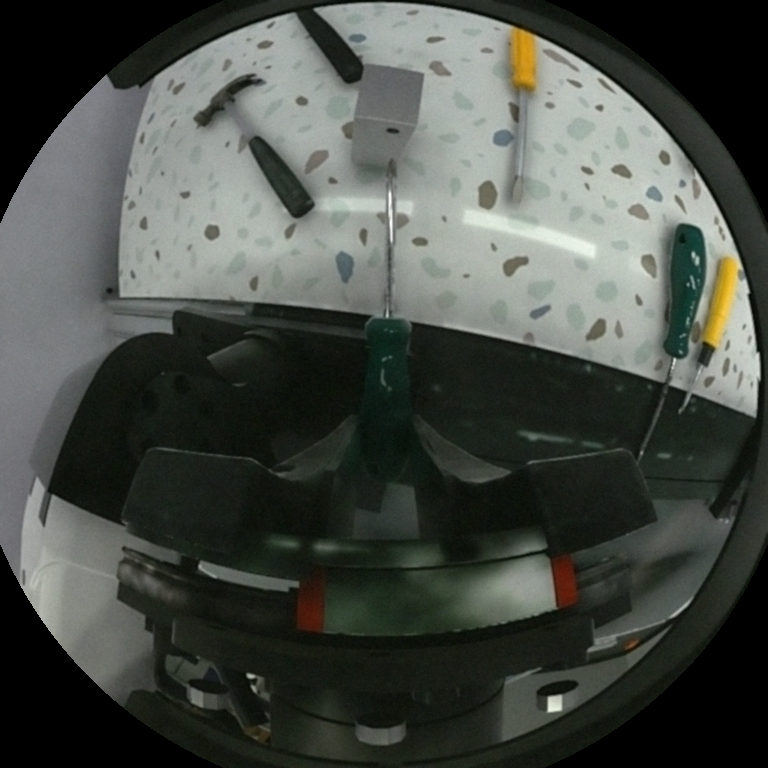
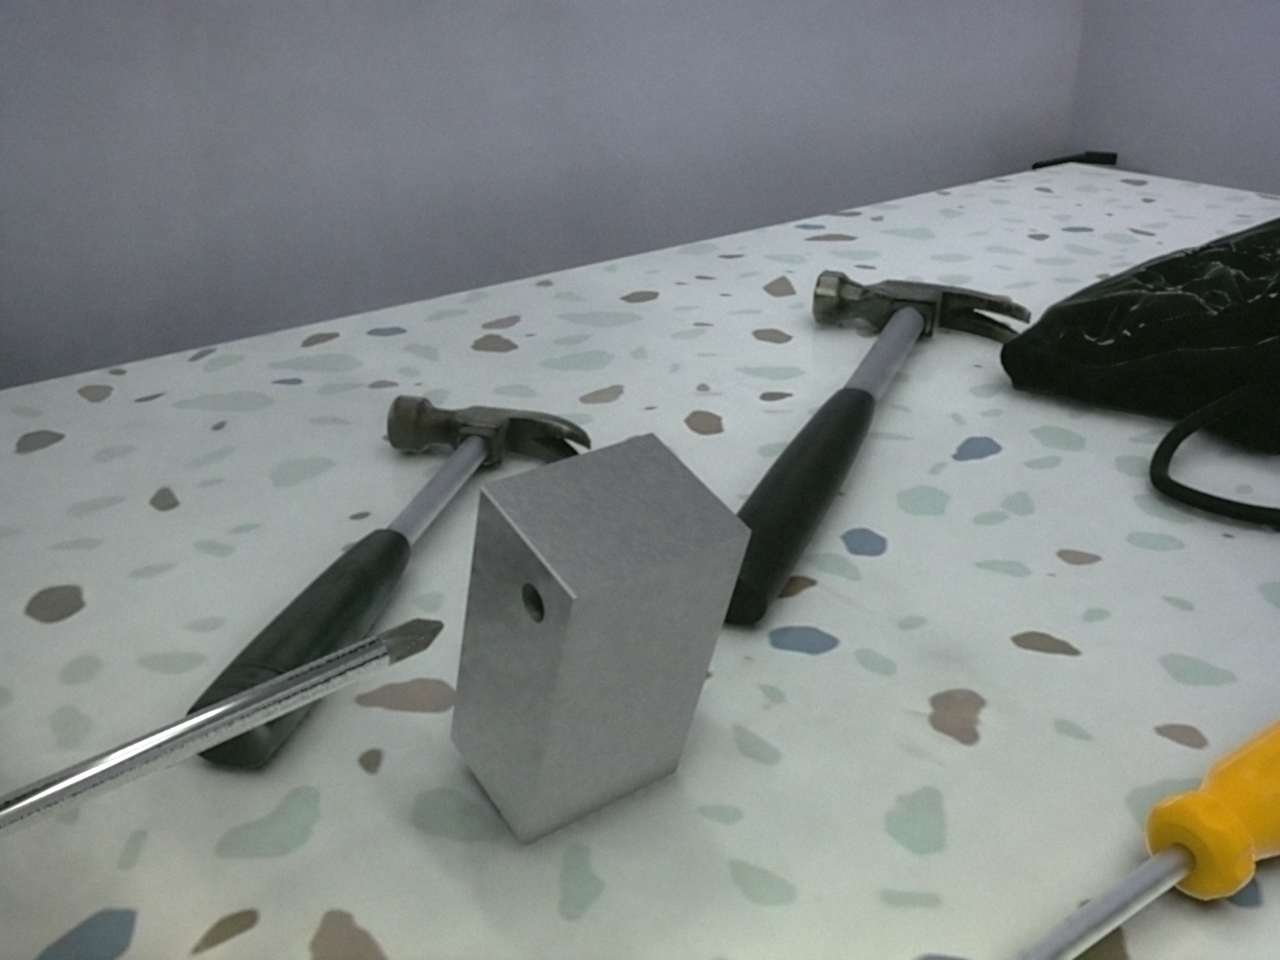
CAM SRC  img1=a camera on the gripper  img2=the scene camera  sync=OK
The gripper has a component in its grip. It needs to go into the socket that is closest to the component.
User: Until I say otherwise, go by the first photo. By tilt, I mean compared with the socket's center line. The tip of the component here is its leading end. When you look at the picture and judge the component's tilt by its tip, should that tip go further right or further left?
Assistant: The tip should go further right.
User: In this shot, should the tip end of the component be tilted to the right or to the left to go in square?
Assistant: It should be tilted to the right.
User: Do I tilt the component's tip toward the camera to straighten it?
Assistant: Yes.
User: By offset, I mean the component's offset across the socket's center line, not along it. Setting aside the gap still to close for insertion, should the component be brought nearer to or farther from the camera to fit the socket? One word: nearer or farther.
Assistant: farther
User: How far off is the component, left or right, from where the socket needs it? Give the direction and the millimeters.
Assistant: 1.4 mm right
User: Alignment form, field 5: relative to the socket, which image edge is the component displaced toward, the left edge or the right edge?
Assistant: Right edge
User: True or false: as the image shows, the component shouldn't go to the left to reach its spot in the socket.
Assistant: False
